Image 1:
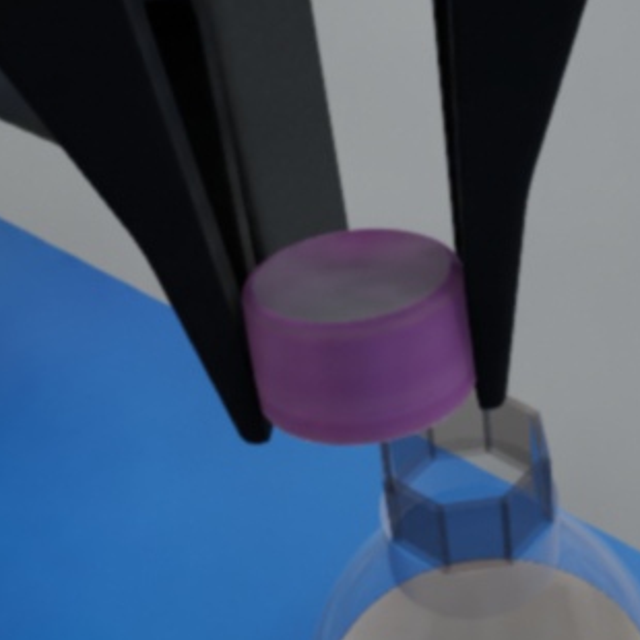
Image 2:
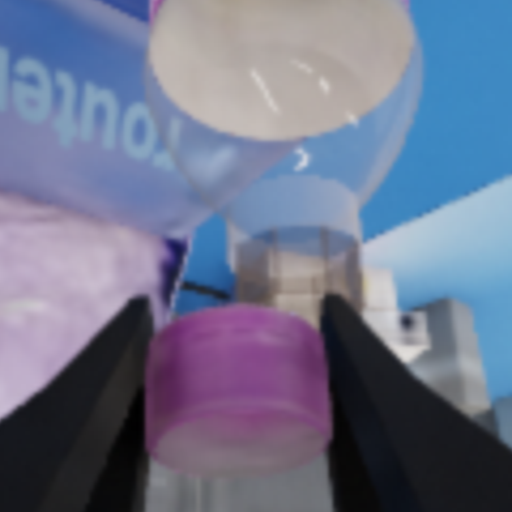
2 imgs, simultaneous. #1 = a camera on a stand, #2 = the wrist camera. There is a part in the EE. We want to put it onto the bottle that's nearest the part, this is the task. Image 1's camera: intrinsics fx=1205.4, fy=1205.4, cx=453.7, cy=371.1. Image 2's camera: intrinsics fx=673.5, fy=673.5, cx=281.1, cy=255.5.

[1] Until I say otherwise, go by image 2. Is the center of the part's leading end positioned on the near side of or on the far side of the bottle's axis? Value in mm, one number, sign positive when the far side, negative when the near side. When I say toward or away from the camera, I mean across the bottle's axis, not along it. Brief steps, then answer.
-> Image 2: leading end at (236, 353), bottle at (300, 316)
Image 1: leading end at (368, 383), bottle at (462, 445)
Let g be the gap along the axis, d the offset away from image 2's camera, and s the offset to the right in image 2
s ≈ -11.6 mm
In image 2 it looks 5.5 mm out along the axis: 0.93 g + 0.37 d + 0.02 s = 5.5
In image 1 it looks 9.8 mm out along the axis: 0.69 g - 0.72 d + 0.06 s = 9.8
Solving: g = 8.7 mm, d = -6.3 mm
=> -6.3
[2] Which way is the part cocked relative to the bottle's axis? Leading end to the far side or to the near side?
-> Far side
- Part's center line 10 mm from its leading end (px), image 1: (358, 319)
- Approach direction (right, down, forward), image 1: [0.08, 0.73, 0.68]
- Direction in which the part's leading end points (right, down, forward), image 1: [0.09, 0.85, 0.52]
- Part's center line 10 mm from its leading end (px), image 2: (238, 407)
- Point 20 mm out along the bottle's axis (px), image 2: (308, 424)
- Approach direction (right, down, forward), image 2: [-0.06, -0.89, 0.45]
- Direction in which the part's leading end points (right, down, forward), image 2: [-0.07, -0.79, 0.61]
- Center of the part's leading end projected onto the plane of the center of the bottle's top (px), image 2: (235, 306)
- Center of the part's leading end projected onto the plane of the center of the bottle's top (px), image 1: (375, 427)
